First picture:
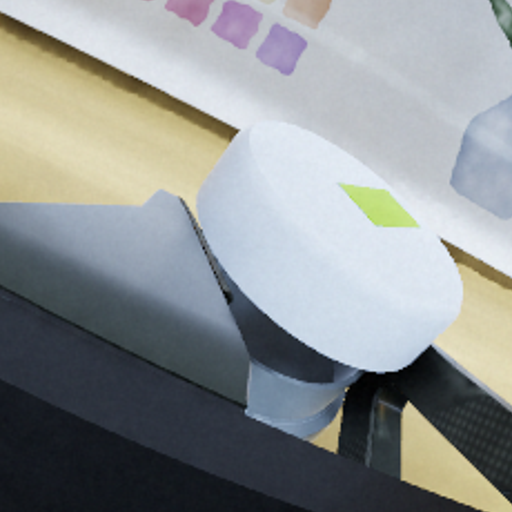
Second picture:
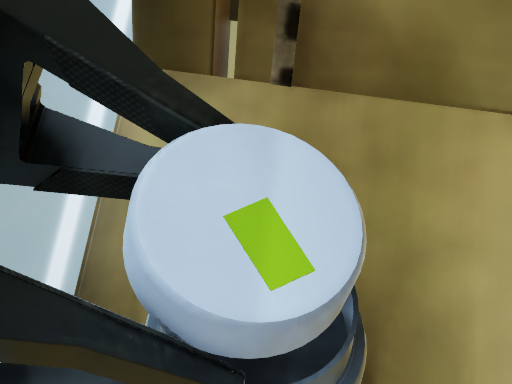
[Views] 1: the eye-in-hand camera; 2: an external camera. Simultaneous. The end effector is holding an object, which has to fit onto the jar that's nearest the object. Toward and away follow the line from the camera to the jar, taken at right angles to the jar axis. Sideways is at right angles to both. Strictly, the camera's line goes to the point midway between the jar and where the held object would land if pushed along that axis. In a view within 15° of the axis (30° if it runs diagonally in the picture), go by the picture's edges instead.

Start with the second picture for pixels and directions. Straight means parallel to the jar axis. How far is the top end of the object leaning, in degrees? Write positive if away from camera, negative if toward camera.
-4°
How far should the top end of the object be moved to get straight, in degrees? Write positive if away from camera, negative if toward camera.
+4°
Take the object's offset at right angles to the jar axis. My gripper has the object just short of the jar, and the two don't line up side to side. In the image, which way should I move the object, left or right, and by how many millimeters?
Right, 5 mm
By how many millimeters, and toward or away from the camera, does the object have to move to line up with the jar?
3 mm toward the camera.
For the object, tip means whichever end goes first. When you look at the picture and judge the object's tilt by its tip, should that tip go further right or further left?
The tip should go further right.
